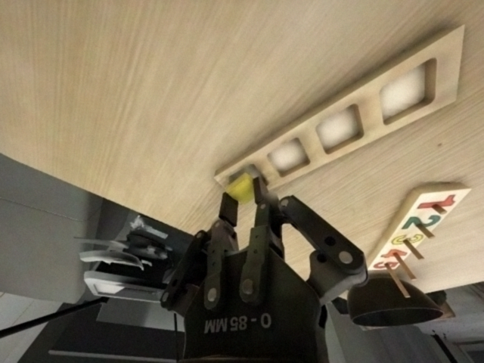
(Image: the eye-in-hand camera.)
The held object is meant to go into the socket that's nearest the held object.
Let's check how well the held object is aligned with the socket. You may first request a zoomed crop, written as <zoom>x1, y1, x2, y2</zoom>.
<zoom>200, 140, 300, 240</zoom>
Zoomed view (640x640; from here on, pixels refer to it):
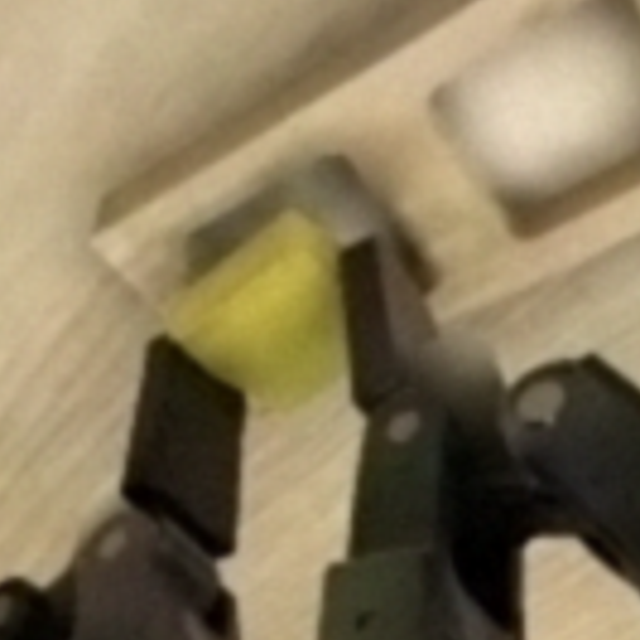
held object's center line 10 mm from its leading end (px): (289, 338)
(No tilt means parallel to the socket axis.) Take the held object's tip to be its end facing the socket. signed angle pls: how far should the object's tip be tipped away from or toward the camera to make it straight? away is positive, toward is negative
+8°
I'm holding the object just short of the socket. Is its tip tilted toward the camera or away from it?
Toward the camera.
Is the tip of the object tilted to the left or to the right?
The tip is tilted to the left.
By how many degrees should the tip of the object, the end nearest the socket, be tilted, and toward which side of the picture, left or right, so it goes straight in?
4° to the right
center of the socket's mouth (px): (309, 266)
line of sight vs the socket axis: 37°
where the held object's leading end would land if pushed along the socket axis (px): (285, 275)
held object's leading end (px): (285, 295)
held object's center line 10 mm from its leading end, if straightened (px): (285, 332)
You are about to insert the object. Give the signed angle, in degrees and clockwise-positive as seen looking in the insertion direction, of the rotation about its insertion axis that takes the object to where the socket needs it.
+11°
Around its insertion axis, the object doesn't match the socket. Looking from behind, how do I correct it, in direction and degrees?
Clockwise by 11°
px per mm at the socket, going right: 5.5
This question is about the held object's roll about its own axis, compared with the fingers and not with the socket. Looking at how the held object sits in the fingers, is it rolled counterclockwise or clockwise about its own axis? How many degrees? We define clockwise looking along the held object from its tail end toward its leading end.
14° counterclockwise
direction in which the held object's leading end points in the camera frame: [-0.05, -0.71, 0.71]
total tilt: 9°
